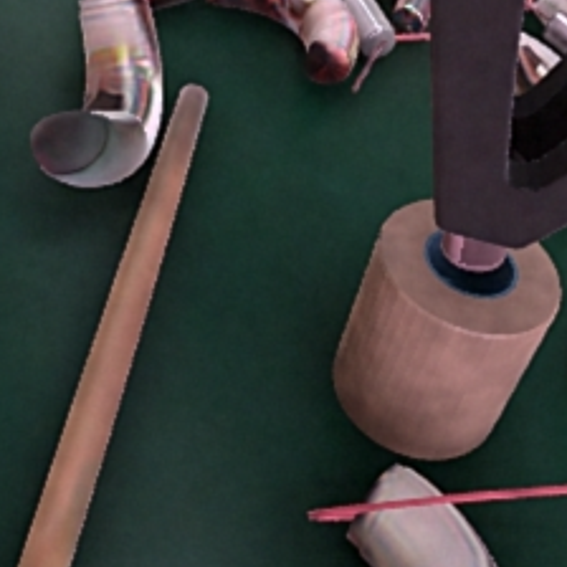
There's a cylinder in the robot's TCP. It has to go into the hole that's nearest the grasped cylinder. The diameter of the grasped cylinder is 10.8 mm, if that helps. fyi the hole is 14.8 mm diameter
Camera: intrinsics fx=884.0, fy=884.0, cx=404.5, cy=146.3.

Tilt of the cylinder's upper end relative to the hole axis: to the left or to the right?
Left

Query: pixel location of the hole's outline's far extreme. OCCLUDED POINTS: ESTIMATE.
(482, 236)

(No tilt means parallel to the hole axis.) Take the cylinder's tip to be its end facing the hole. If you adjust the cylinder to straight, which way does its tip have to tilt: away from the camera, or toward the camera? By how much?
Toward the camera, 7 degrees

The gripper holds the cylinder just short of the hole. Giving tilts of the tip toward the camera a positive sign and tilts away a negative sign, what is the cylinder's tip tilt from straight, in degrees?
-7°

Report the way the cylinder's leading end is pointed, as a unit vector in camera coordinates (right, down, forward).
[-0.10, 0.77, 0.63]

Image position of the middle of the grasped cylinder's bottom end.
(473, 249)

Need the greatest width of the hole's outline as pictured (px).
90 px

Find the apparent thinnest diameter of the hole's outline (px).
57 px

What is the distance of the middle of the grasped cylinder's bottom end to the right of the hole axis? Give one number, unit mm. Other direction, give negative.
-1

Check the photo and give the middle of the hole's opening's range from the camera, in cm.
14.7 cm

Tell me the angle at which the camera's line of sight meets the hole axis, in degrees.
51 degrees

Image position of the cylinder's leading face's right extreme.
(505, 260)

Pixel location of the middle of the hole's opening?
(471, 261)

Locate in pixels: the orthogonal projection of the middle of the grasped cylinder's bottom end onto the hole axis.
(476, 250)

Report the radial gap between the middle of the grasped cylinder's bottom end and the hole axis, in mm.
1 mm
